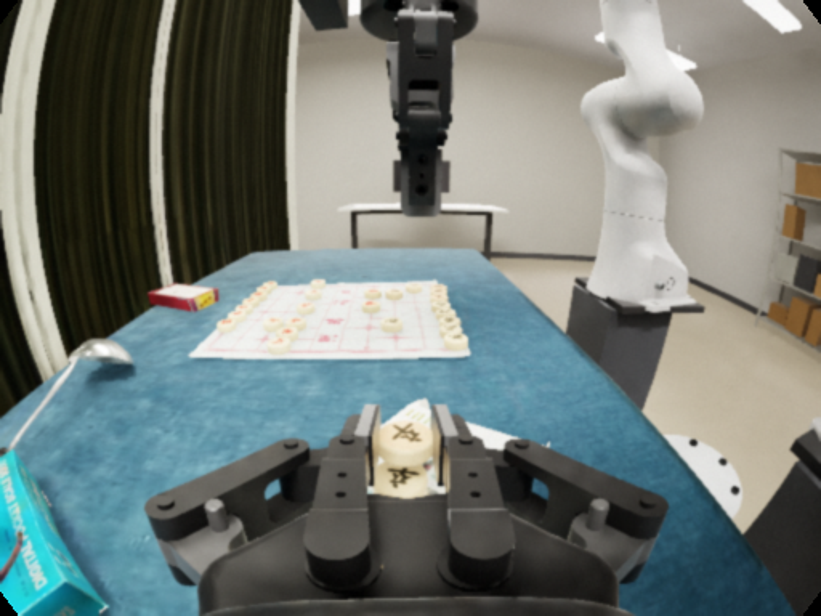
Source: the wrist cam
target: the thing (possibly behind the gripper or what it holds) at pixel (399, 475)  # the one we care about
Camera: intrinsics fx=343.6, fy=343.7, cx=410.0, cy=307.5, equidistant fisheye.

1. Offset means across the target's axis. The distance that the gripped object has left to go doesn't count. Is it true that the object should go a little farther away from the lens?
No

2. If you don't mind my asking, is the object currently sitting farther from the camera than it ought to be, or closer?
farther
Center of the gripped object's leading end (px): (405, 451)
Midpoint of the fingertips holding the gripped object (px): (405, 430)
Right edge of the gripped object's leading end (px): (433, 450)
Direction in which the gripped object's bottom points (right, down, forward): [-0.01, 0.97, 0.25]
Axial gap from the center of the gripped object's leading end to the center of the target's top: 10 mm
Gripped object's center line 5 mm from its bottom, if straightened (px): (405, 443)
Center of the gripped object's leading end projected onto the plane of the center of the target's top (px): (405, 465)
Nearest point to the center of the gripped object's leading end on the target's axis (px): (399, 460)
